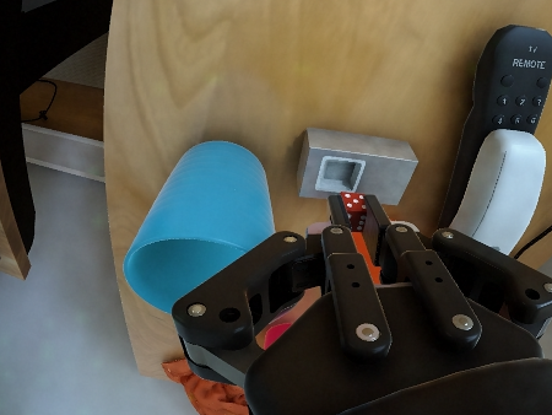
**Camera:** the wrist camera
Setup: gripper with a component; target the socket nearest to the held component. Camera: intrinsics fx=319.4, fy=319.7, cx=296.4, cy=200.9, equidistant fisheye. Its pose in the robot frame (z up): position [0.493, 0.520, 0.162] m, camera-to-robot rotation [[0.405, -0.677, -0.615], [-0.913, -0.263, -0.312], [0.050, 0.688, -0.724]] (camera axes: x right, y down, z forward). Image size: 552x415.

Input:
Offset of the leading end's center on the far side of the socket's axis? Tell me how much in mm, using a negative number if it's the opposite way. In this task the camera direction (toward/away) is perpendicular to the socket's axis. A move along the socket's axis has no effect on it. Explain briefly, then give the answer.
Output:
Leading end at [350, 202], socket at [339, 175]
Gap along the axis ≈ 17.8 mm
Pushed straight in, it lands at [345, 181]
Its miss has a component of 7.1 px away from the camera
Scale that way ≈ 1.31 px/mm
Offset = 7.1 / 1.31 = 5.4 mm
Answer: 5.4
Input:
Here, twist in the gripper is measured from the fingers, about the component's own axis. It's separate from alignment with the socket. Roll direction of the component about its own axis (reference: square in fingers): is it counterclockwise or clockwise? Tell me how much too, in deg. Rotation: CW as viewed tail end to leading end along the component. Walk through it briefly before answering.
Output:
Across its leading end, its midline runs from [336, 201] to [363, 204]
Square in the fingers, that would run from [336, 202] to [364, 202]
So it's rolled about 7° clockwise
Answer: 7° clockwise
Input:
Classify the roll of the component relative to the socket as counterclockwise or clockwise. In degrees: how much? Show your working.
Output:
Across its leading end, its midline runs from [336, 201] to [363, 204]
Matched to the socket, that would run from [337, 201] to [363, 204]
So it's rolled about 2° counterclockwise
Answer: 2° counterclockwise
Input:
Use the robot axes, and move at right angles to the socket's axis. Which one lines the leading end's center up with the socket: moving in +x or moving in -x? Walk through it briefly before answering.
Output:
Move right ≈ -2.2 mm, along [0.64, -0.77, 0.00]
Move away from the camera ≈ -5.5 mm, along [-0.77, -0.64, 0.00]
x: -2.2 × 0.64 + -5.5 × -0.77 = 2.8 mm
Answer: +x
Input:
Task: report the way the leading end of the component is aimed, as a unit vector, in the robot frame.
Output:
[-0.04, -0.08, -1.00]
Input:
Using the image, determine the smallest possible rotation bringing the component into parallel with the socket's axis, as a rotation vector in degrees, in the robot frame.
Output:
[4, -2, 0]
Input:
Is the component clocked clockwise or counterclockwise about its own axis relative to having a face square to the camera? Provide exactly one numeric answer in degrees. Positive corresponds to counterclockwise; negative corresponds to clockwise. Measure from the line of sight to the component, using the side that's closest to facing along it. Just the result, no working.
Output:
-22
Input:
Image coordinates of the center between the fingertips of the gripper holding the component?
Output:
[350, 212]
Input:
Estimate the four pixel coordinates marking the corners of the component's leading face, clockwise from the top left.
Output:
[339, 190], [367, 193], [360, 214], [334, 212]
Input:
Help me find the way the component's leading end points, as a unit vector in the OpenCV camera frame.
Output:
[0.00, -0.64, 0.77]
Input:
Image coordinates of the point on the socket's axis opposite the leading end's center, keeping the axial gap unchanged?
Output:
[344, 196]
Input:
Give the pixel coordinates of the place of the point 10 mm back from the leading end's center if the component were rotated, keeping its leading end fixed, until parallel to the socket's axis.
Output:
[353, 216]
